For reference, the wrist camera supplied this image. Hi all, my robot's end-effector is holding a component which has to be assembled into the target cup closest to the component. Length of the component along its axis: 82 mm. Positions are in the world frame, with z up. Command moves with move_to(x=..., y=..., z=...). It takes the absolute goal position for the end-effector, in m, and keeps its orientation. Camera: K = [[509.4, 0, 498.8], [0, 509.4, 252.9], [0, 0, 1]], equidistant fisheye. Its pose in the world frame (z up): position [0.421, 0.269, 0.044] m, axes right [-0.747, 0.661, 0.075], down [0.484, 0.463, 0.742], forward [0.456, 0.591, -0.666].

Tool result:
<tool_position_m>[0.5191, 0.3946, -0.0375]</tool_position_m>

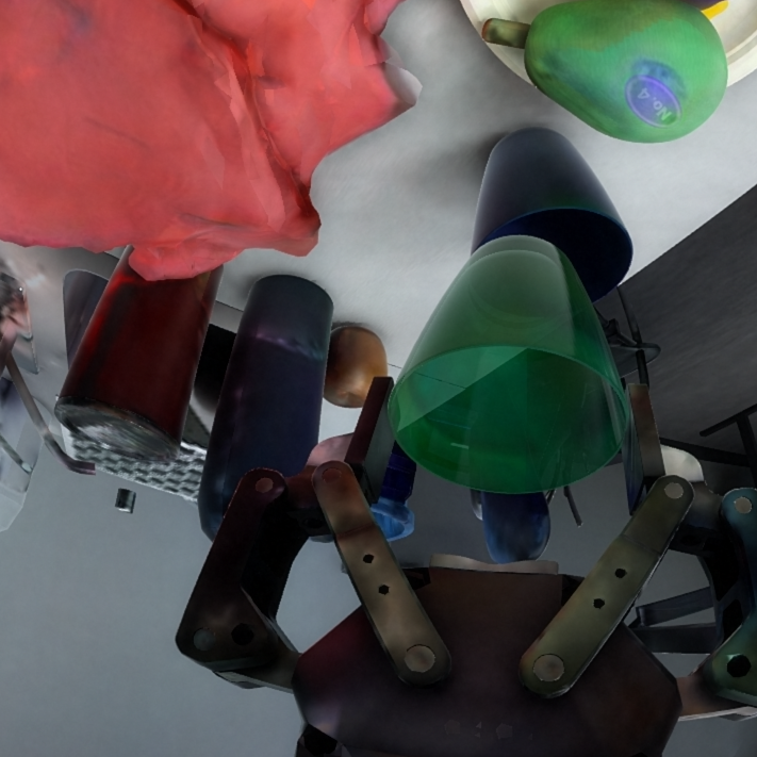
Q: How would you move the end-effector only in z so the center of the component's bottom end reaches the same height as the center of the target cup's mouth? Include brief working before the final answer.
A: Now at [0.5191, 0.3946, -0.0375]
Move by [0.0000, 0.0000, -0.0120]
x: 0.5191 + 0.0000 = 0.5191
y: 0.3946 + 0.0000 = 0.3946
z: -0.0375 - 0.0120 = -0.0495
=> move_to(x=0.5191, y=0.3946, z=-0.0495)
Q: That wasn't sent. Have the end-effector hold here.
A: move_to(x=0.5191, y=0.3946, z=-0.0375)
